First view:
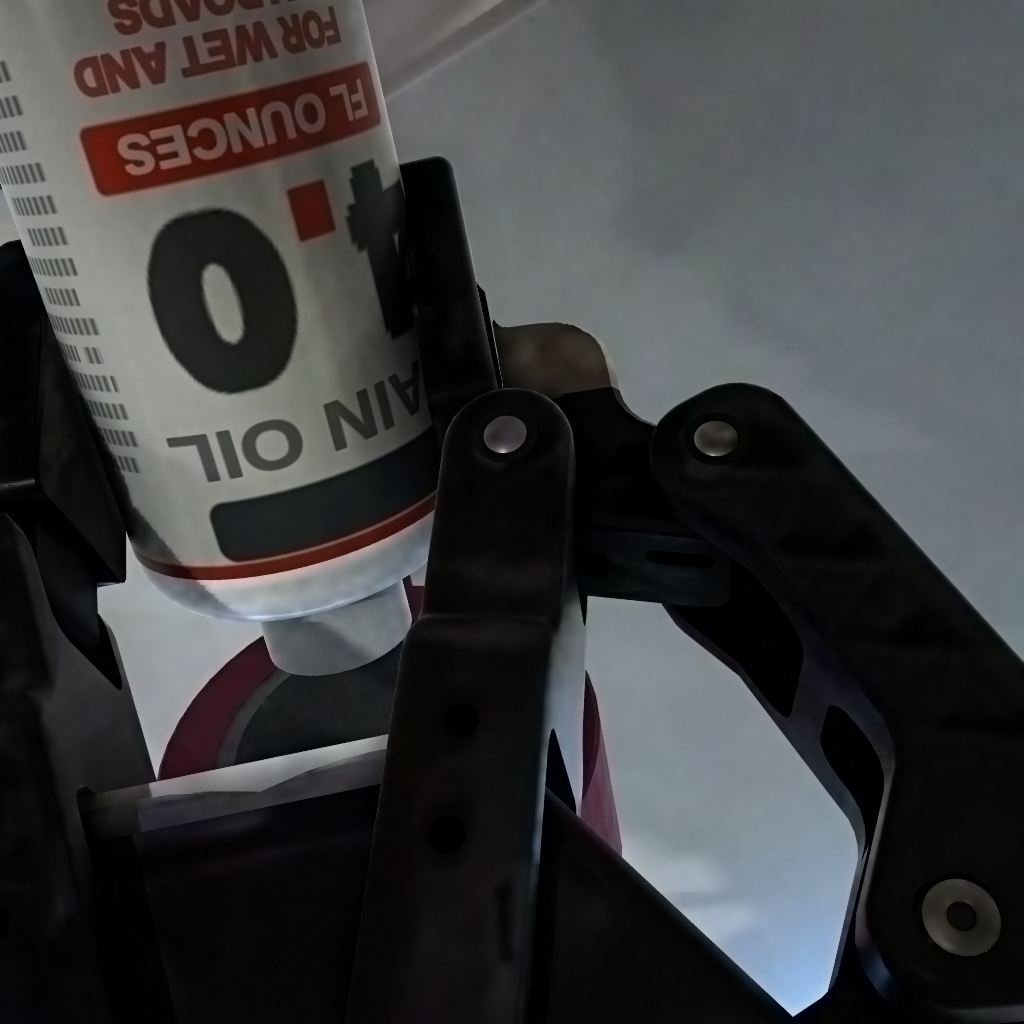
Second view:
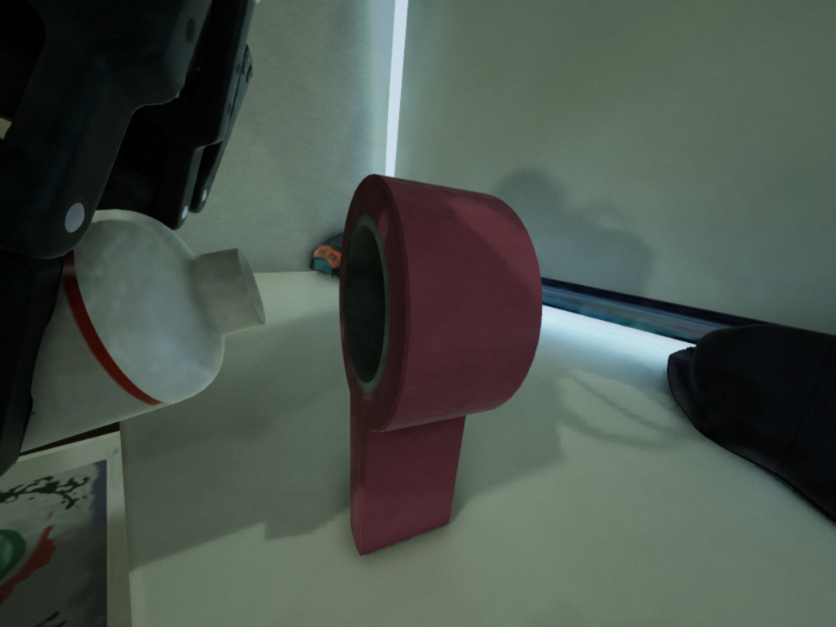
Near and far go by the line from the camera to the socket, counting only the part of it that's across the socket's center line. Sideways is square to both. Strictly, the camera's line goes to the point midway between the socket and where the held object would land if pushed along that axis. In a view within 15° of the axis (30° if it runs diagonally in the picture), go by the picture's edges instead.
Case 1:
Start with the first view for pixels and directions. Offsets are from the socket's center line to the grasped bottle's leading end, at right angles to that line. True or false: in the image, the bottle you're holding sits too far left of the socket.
False
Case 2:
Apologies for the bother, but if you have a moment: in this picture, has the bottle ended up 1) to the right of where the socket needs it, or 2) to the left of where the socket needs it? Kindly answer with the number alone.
1
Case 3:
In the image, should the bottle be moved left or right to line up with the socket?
Left
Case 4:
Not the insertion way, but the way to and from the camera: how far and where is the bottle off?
4.6 mm too close to the camera
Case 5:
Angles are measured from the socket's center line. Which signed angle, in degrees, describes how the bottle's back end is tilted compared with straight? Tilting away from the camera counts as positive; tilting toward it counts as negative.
+15°
